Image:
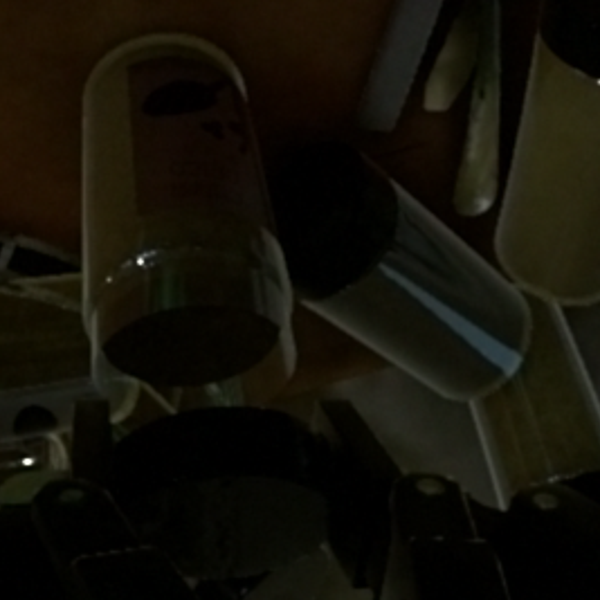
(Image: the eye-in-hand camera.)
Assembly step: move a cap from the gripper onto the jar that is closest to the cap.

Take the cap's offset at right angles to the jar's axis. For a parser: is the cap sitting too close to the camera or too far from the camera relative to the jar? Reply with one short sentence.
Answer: It is too far from the camera.
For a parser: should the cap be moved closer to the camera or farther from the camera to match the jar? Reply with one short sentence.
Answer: It should be moved closer to the camera.
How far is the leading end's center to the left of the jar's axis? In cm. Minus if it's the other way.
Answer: -0.2
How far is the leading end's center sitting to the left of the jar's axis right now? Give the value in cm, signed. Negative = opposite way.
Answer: -0.2
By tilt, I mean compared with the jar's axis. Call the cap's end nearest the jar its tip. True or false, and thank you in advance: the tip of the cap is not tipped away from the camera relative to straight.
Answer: False
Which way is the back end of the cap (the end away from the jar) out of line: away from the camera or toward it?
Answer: Toward it
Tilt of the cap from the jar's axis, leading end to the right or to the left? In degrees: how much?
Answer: Right, 1°
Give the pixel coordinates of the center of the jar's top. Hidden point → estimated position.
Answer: (190, 334)
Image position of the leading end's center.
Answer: (218, 470)
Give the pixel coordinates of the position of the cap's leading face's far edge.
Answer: (222, 521)
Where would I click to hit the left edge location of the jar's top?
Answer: (98, 344)
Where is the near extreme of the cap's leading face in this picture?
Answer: (211, 405)
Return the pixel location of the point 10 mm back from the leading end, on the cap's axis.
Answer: (221, 516)
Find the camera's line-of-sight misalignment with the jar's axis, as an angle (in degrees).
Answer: 52°
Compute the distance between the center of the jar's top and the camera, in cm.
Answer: 17.3 cm
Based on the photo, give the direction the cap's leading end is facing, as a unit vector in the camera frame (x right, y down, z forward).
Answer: [-0.01, -0.73, 0.68]
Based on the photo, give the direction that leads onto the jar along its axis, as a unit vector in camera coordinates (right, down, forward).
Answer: [-0.04, -0.75, 0.66]
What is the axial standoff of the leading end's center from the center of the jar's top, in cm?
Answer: 2.7 cm
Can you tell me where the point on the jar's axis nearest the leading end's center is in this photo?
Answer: (202, 449)
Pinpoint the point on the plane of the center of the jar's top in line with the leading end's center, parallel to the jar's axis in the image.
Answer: (205, 357)
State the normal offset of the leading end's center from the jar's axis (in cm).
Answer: 0.9 cm
